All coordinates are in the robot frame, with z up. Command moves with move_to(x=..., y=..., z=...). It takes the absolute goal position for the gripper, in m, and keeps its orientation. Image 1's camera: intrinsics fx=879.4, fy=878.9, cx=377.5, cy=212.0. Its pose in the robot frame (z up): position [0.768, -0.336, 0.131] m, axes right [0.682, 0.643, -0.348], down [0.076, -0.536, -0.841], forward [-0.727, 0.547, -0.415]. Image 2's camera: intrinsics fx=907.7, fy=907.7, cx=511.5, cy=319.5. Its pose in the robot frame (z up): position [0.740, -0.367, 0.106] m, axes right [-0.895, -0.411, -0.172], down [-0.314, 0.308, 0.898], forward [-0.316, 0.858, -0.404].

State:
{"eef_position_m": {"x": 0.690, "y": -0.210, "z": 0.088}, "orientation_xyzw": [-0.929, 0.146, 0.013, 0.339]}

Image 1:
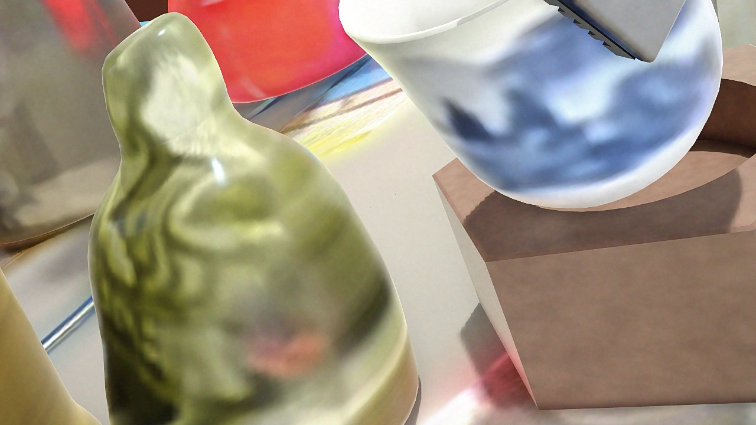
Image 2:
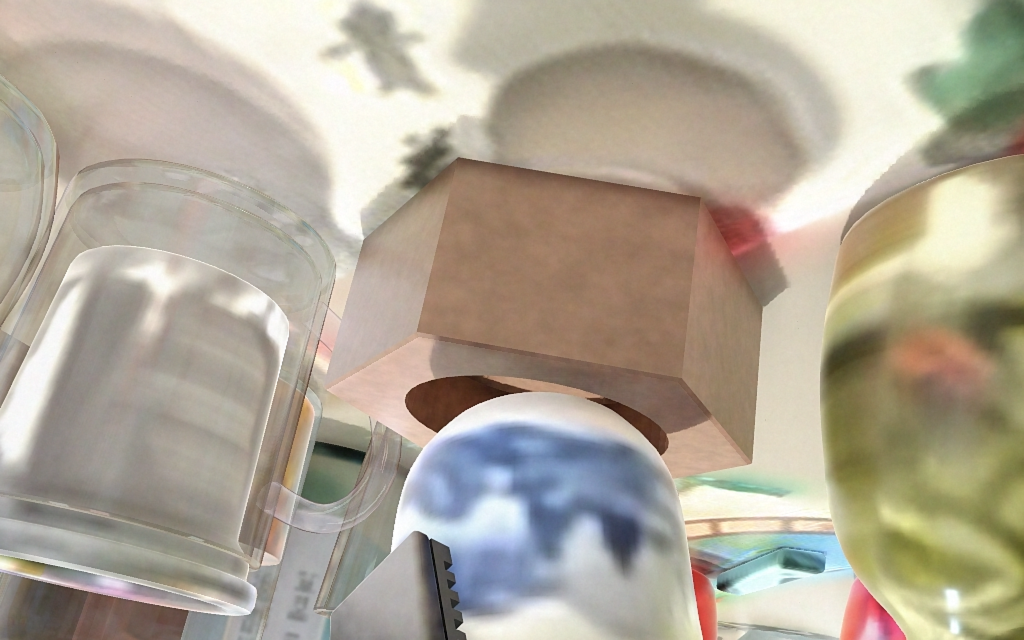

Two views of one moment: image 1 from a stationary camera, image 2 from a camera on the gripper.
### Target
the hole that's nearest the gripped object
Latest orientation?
[-0.929, 0.146, 0.013, 0.339]
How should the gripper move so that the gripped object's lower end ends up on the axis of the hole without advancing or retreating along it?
move_to(x=0.686, y=-0.196, z=0.088)
